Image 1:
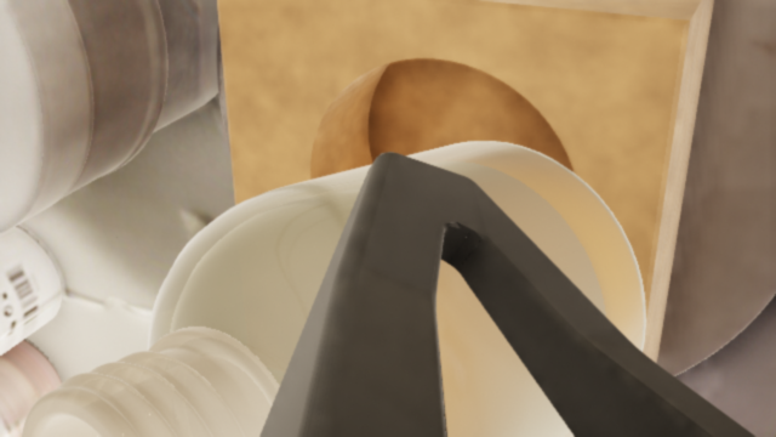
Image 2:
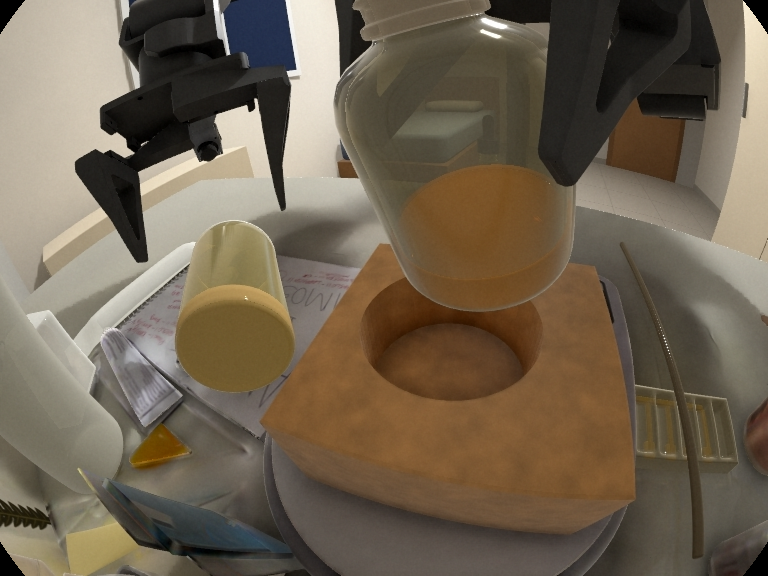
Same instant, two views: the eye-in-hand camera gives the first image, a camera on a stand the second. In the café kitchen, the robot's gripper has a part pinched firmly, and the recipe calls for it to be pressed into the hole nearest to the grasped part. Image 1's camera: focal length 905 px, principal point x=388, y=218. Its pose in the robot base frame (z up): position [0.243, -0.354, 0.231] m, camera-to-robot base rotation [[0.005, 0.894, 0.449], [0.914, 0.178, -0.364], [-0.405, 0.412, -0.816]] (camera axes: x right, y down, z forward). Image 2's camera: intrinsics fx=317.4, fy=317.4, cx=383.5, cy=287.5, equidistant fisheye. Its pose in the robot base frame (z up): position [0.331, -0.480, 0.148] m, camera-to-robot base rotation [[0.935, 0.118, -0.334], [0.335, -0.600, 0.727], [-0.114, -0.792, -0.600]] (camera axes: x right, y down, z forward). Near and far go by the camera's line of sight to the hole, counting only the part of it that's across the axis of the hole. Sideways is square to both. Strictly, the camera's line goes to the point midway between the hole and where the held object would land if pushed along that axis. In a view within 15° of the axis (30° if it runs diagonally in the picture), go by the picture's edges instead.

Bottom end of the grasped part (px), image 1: x=505, y=291
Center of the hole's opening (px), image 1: x=437, y=199
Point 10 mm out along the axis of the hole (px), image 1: x=418, y=220
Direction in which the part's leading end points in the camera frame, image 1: [0.61, -0.20, 0.77]
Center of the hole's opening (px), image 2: x=452, y=321
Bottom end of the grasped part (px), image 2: x=485, y=244
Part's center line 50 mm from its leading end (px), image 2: x=448, y=88
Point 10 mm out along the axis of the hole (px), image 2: x=452, y=295
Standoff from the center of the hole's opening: 16.3 mm
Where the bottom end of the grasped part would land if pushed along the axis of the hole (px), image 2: x=482, y=286
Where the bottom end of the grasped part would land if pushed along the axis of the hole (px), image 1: x=530, y=250
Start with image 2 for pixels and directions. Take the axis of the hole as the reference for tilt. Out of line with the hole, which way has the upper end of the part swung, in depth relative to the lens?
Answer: Toward the lens
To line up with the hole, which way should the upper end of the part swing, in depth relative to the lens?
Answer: Away from the lens
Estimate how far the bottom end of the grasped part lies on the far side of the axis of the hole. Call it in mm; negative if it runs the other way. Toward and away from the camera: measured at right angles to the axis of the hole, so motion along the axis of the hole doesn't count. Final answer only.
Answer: 18.6
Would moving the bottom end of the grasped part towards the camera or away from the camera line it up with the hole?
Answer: Towards
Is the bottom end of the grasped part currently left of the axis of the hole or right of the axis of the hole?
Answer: Right
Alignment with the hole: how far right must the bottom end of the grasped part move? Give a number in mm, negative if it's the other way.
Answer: -9.1
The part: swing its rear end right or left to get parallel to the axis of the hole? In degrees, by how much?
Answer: Right, 11°
